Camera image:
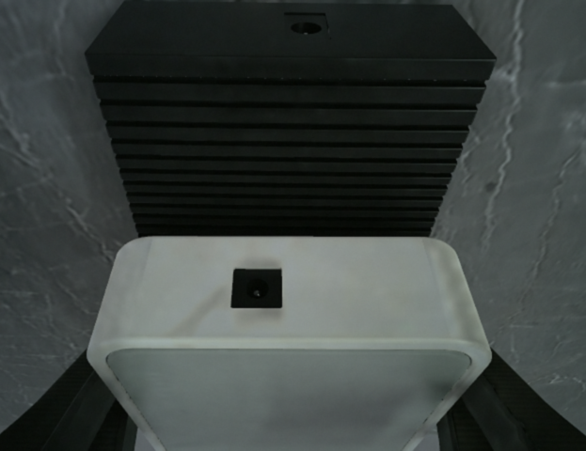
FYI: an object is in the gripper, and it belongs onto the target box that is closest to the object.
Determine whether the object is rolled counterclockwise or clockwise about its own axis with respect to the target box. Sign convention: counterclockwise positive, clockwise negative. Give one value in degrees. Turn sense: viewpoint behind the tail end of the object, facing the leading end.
1
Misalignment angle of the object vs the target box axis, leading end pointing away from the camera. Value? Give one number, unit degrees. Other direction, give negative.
-4
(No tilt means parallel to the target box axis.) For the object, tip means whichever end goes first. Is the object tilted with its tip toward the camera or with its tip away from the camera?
It's tilted 4° with its tip toward the camera.
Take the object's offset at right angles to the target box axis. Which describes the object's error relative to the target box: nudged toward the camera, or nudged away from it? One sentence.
It's nudged away from the camera.
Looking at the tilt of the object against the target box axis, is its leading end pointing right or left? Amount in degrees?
0°
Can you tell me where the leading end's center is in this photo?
[282, 349]
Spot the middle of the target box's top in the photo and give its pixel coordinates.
[279, 309]
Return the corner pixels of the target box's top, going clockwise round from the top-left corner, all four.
[79, 52], [501, 57], [362, 416], [188, 413]
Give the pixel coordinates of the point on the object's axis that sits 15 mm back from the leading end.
[283, 404]
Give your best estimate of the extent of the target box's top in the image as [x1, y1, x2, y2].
[79, 52, 501, 416]
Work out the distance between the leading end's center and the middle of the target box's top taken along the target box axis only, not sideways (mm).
6.2
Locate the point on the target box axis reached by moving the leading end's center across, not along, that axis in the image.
[279, 329]
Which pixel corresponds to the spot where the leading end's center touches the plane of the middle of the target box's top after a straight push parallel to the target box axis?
[282, 330]
